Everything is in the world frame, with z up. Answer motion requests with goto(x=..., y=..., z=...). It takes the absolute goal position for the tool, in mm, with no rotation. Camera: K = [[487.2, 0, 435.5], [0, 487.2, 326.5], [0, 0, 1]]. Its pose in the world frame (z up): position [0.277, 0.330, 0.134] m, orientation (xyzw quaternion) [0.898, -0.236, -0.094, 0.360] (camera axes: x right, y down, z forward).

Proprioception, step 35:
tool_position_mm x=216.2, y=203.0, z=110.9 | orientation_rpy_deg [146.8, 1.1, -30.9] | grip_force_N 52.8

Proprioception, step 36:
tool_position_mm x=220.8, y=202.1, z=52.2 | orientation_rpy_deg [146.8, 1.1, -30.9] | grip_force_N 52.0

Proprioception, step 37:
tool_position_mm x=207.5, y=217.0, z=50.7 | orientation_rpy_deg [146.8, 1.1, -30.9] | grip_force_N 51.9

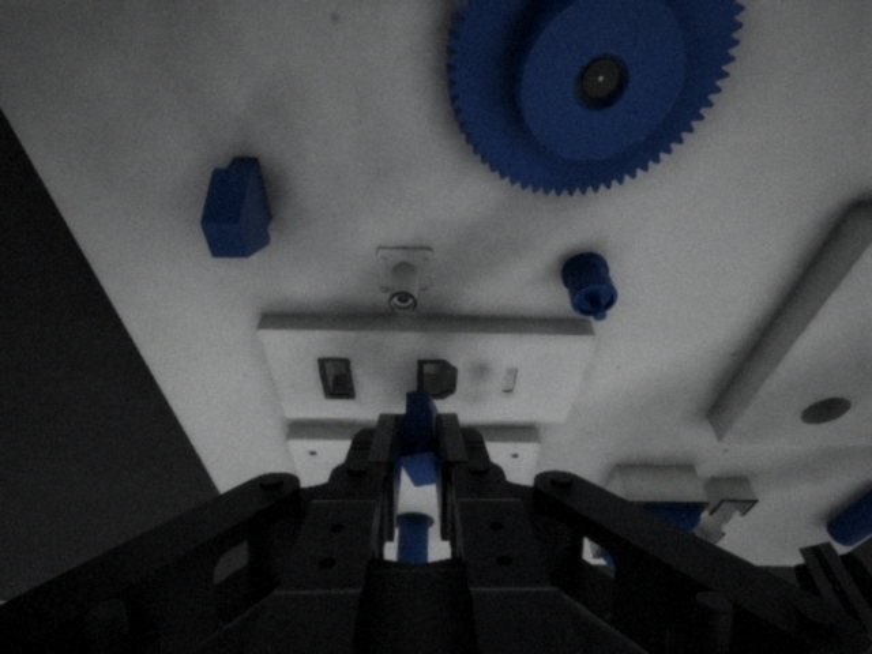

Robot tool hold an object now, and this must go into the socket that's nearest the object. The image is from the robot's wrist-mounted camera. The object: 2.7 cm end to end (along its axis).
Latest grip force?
51.9 N

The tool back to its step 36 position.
goto(x=220.8, y=202.1, z=52.2)

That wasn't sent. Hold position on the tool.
goto(x=207.5, y=217.0, z=50.7)

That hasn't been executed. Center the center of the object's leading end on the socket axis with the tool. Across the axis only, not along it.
goto(x=213.6, y=217.7, z=50.7)
